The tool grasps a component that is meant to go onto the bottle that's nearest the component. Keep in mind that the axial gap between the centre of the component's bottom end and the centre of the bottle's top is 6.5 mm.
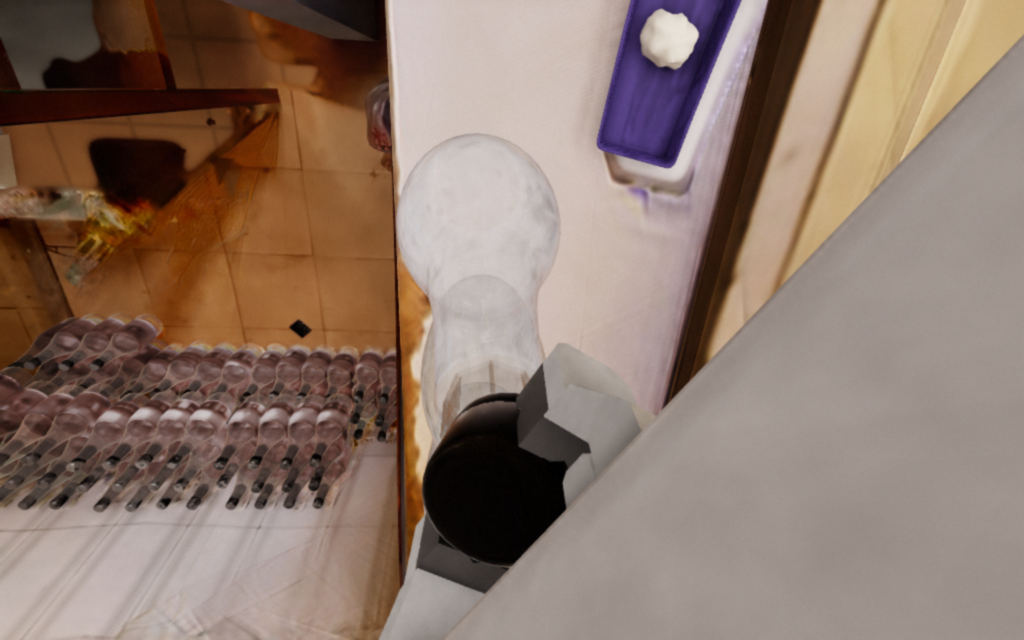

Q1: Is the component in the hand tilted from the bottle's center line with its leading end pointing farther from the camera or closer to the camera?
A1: farther

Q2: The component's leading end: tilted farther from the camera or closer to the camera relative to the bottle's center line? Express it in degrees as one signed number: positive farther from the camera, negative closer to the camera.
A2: +11
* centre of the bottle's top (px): [493, 435]
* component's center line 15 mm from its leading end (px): [497, 497]
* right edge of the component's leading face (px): [582, 457]
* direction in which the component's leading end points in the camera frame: [0.21, -0.29, 0.93]
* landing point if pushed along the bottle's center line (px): [511, 433]
